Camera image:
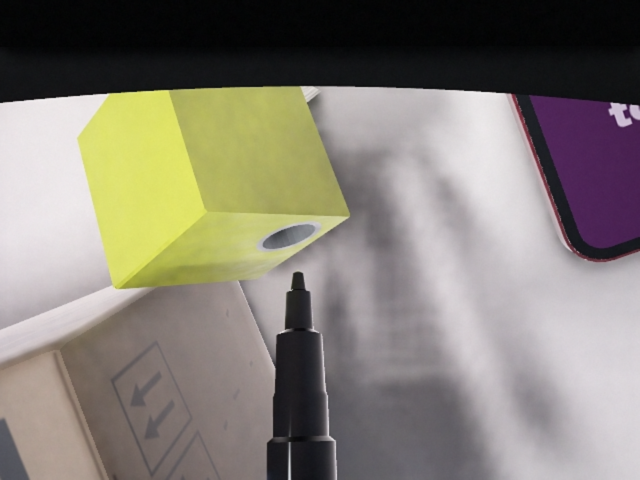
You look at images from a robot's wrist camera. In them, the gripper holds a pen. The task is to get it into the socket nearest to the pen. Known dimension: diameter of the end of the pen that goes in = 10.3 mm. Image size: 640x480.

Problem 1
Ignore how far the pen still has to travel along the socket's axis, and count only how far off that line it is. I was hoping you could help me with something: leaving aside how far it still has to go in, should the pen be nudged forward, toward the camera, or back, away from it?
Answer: forward
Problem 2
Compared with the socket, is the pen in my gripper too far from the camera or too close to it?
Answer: It's too far from the camera.
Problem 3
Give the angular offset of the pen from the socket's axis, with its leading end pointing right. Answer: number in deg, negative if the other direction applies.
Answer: 17
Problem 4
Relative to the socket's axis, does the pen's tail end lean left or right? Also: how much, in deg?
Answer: left, 17°
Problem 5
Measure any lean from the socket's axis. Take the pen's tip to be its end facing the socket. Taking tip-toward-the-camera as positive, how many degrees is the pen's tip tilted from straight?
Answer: -2 degrees
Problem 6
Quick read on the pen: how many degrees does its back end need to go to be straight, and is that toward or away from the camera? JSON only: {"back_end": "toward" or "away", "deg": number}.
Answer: {"back_end": "away", "deg": 2}
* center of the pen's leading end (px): (298, 269)
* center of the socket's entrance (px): (289, 237)
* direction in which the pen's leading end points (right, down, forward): [-0.03, -0.94, 0.33]
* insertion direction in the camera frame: [-0.33, -0.90, 0.29]
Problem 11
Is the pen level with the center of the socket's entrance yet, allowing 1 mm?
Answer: no
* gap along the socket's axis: 6.7 mm
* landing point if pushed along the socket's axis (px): (288, 242)
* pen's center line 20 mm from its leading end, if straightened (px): (327, 353)
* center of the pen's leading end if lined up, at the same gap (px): (298, 264)
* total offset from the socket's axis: 4.0 mm
